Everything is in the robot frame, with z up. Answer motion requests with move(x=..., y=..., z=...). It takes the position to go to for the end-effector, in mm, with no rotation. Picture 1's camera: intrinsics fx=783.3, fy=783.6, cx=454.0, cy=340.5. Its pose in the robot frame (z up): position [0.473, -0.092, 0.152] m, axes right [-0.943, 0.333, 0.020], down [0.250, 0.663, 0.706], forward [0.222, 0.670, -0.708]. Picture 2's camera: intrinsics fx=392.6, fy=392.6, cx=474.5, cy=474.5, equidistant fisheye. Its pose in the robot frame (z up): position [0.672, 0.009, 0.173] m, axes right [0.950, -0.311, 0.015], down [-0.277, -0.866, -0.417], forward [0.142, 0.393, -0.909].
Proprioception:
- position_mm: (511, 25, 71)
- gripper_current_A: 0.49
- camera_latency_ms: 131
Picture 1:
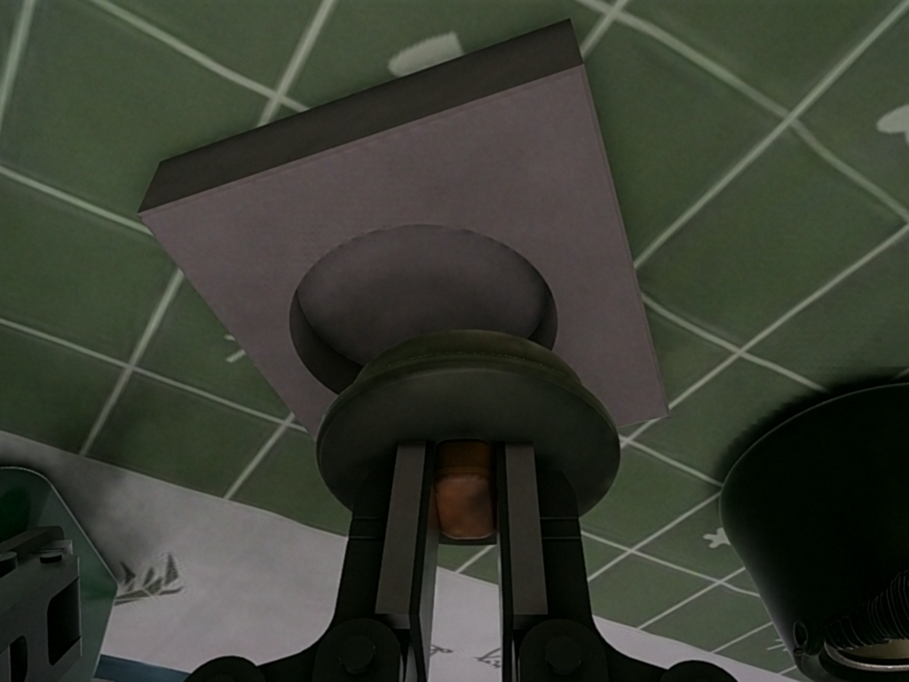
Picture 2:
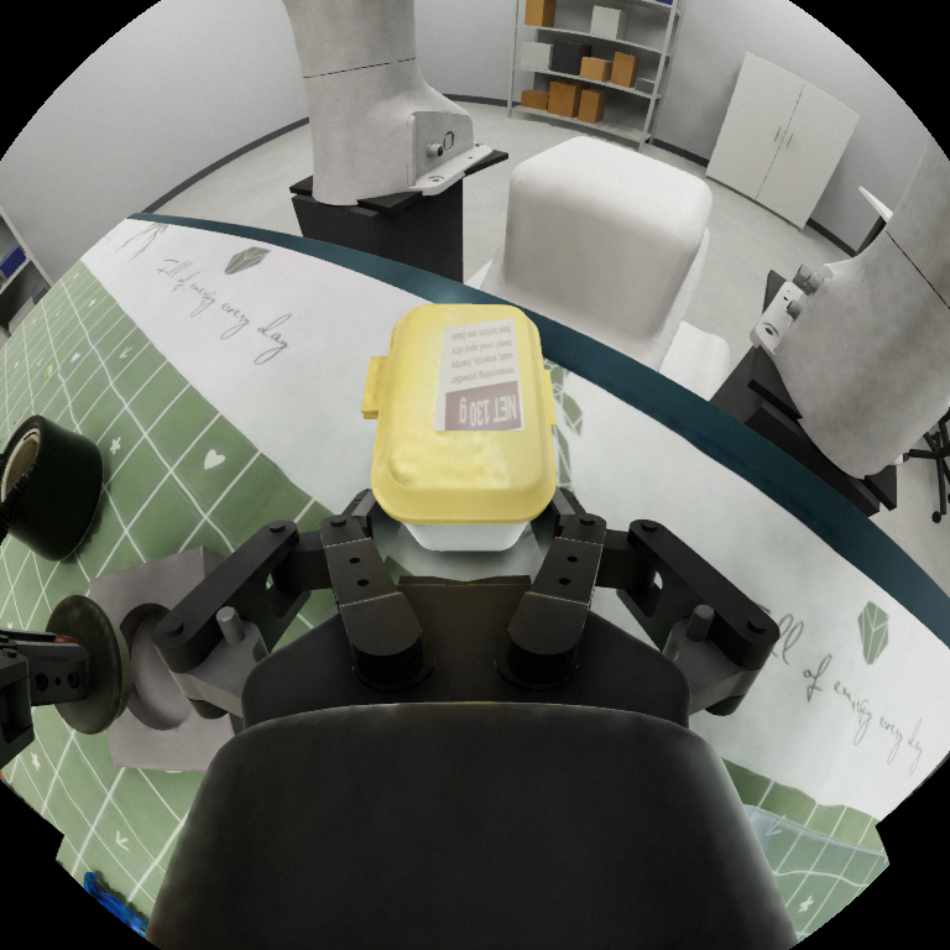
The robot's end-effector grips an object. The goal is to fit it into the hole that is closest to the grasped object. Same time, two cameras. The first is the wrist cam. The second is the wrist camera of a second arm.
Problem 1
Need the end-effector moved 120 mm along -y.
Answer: move(x=511, y=-95, z=71)
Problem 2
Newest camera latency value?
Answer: 131 ms
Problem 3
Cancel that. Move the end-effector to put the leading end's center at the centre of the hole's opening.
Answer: move(x=521, y=26, z=43)
